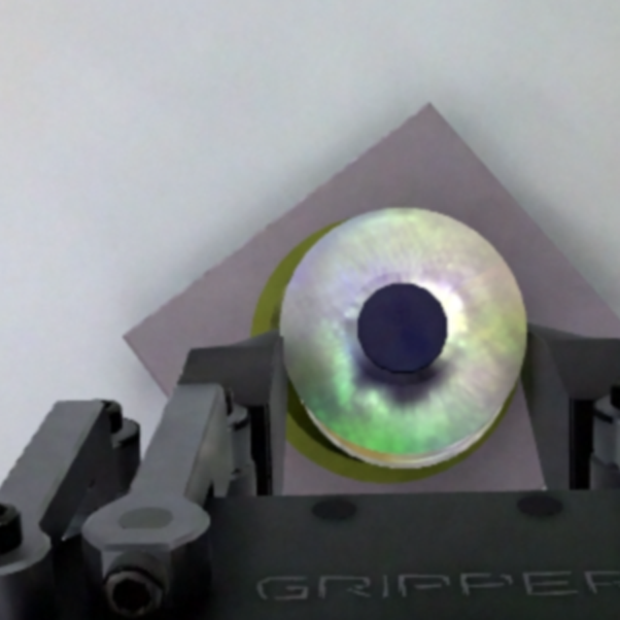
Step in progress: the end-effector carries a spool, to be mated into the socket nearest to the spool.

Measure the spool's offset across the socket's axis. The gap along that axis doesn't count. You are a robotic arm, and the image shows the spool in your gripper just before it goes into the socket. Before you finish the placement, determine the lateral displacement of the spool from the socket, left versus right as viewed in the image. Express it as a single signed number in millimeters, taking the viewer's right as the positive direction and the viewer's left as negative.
+2.8 mm

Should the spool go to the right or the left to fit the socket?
It should go to the left.

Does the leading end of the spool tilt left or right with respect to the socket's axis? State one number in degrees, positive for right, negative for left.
0

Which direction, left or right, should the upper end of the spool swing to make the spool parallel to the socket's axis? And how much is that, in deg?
0 deg

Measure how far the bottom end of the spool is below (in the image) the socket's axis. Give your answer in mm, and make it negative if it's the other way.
3.7

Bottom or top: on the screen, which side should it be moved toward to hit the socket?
top

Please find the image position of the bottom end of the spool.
[402, 356]

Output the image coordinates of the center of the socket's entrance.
[385, 344]

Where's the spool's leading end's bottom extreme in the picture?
[404, 468]

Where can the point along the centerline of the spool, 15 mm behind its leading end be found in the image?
[402, 341]

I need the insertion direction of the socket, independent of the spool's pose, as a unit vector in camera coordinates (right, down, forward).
[0.06, 0.33, 0.94]

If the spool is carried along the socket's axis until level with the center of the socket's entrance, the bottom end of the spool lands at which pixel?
[401, 364]

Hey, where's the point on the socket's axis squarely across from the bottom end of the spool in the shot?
[385, 334]

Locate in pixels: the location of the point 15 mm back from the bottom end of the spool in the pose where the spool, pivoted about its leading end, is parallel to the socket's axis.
[402, 339]

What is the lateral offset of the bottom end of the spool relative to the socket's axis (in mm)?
4.6 mm

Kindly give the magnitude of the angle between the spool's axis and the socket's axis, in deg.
1 deg
